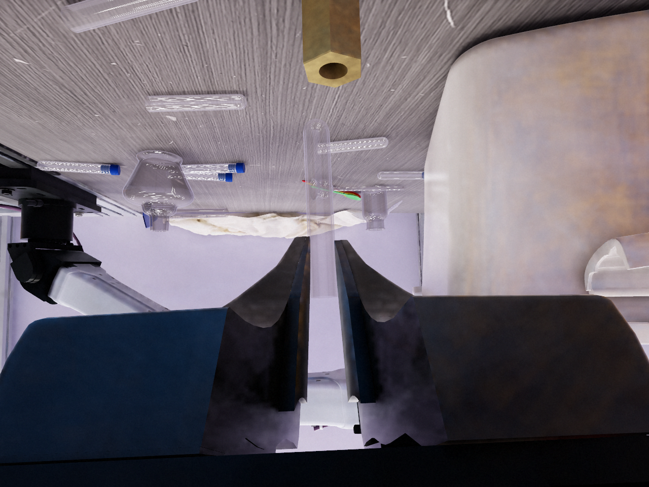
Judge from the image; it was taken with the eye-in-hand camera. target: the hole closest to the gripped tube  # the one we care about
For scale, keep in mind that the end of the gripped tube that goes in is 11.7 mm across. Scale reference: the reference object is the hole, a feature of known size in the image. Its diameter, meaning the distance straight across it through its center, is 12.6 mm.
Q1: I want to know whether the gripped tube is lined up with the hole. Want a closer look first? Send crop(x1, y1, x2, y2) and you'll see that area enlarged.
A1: crop(200, 0, 410, 210)
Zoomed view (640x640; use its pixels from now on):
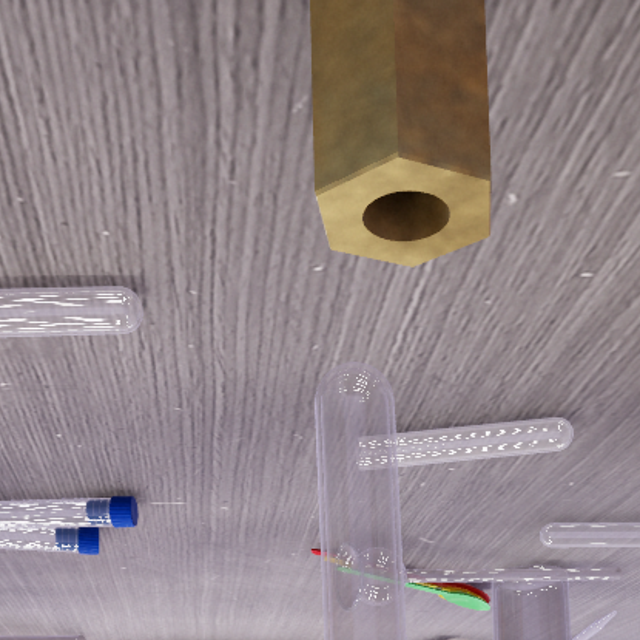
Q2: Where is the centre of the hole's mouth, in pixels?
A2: [406, 217]
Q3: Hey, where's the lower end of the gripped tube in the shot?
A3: [352, 365]
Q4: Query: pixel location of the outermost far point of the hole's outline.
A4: [405, 241]
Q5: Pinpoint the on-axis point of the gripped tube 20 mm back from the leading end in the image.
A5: [359, 499]
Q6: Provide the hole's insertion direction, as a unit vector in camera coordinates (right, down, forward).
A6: [-0.03, -1.00, 0.08]
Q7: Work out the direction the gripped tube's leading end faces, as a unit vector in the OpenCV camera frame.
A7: [-0.05, -1.00, 0.07]
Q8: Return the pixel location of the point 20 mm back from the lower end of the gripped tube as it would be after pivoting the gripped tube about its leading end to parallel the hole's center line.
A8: [356, 499]
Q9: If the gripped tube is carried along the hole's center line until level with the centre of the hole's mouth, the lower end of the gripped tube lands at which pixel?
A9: [349, 234]
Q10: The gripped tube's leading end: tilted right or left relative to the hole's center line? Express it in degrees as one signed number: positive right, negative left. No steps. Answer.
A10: -1
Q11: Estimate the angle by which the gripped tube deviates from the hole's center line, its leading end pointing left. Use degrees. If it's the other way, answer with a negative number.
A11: 1
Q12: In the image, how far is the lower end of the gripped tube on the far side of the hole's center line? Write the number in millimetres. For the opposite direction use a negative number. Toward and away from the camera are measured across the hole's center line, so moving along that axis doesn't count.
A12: 3.8
